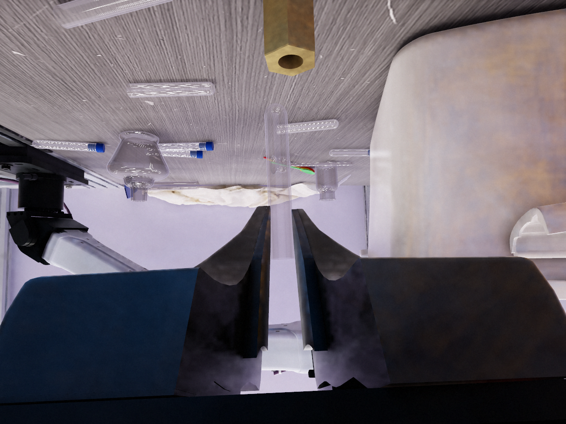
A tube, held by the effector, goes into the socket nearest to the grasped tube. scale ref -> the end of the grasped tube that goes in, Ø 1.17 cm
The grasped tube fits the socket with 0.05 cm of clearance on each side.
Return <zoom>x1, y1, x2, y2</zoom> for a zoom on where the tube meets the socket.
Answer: <zoom>200, 40, 370, 210</zoom>
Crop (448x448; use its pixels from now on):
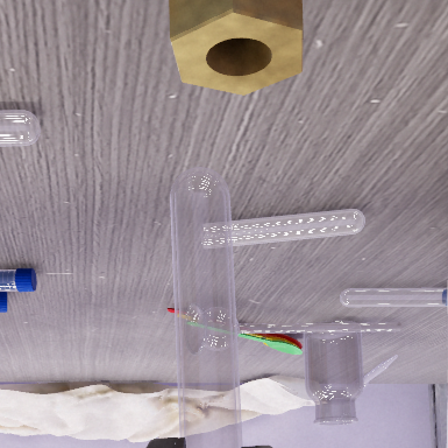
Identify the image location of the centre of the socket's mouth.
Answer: x=239, y=57
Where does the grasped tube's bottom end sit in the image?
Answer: x=198, y=169
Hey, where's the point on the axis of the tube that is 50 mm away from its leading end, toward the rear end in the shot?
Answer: x=210, y=426
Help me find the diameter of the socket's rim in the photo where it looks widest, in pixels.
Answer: 66 px
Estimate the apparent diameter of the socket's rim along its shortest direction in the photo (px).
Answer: 38 px
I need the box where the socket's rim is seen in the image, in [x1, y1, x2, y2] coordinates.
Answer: [205, 37, 272, 76]
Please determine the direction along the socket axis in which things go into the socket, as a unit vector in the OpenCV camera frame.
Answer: [-0.03, -1.00, 0.08]
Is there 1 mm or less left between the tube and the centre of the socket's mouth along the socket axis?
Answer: no
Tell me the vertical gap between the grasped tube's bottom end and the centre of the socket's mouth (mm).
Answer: 19.9 mm
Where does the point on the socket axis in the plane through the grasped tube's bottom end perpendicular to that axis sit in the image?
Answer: x=242, y=159
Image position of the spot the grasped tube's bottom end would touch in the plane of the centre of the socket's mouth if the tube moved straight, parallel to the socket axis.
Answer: x=196, y=70
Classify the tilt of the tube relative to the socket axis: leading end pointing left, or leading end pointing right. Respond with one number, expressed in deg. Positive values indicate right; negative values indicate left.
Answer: -1
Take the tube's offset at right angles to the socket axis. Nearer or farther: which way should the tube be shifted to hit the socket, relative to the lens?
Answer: Nearer
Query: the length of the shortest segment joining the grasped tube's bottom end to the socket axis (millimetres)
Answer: 9.2 mm
